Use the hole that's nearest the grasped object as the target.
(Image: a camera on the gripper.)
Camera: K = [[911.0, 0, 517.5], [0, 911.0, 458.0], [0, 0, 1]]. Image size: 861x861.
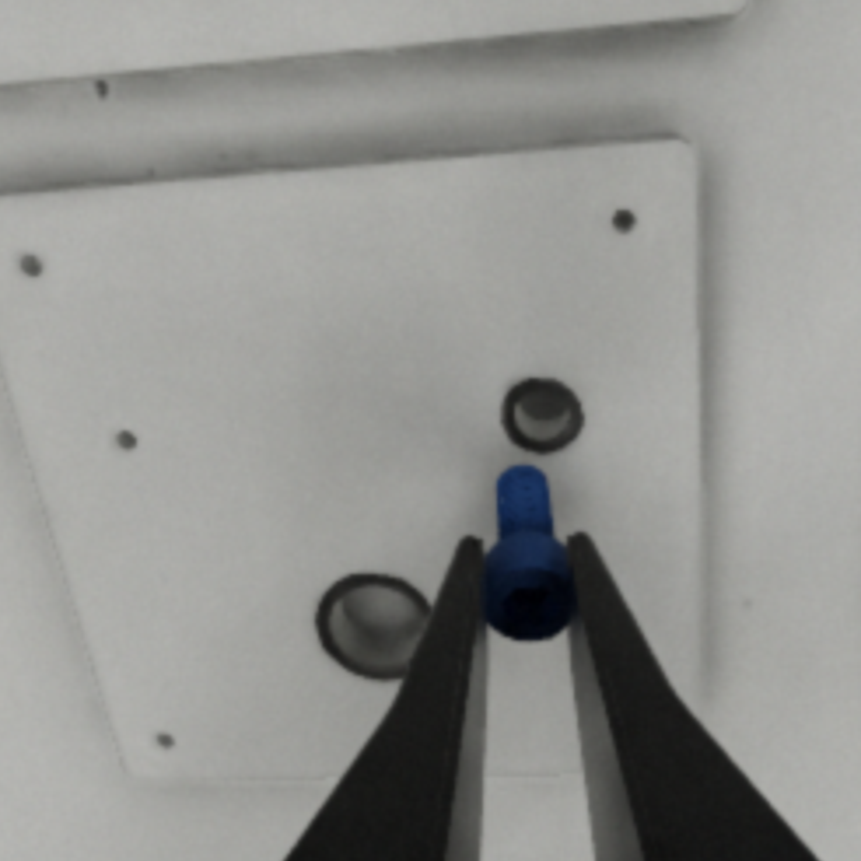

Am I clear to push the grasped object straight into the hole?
Not yet. Swing the grasped object's rear end 6° left and 8° towards the camera, pivoting on its leading end. Move the grasped object 1.3 mm right and 10.0 mm towards the camera. Then slide it straight in.
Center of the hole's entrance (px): (541, 416)
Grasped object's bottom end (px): (522, 484)
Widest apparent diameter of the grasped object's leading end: 52 px
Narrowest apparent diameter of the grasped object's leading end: 43 px
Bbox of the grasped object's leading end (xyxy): [496, 462, 548, 506]
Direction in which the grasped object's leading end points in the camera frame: [-0.01, -0.52, 0.85]
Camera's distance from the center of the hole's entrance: 14.3 cm
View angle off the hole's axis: 20°
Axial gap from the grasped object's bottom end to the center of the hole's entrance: 4.7 mm
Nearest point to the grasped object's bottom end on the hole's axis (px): (540, 426)
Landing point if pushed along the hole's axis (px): (524, 472)
